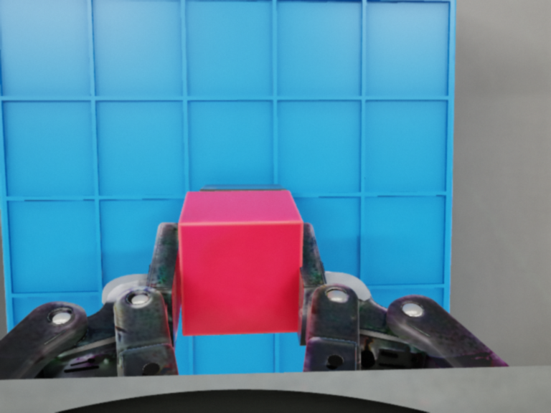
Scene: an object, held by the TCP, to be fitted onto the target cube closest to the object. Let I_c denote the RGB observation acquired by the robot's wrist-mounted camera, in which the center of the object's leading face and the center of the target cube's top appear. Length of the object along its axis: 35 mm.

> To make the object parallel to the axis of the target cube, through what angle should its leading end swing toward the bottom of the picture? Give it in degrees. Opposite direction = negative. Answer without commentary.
11

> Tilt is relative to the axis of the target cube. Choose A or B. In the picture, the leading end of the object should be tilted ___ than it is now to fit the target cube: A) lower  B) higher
A

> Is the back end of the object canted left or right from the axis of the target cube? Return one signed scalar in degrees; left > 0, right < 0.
-1

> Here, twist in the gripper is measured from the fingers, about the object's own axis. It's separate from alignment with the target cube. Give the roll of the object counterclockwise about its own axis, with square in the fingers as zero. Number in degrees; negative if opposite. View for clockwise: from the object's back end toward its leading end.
0

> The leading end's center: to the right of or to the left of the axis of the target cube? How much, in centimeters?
0.2 cm left

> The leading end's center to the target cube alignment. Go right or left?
right

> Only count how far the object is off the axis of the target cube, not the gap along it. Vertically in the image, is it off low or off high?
High

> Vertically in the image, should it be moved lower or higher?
Lower

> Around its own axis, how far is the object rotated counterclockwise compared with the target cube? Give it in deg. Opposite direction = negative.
0
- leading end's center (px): [239, 239]
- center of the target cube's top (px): [243, 232]
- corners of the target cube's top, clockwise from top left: [198, 188], [287, 188], [287, 275], [200, 276]
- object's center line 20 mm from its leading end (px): [240, 260]
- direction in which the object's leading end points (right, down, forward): [-0.09, -0.28, 0.96]
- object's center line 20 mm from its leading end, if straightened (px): [238, 249]
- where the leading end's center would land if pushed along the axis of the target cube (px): [239, 227]
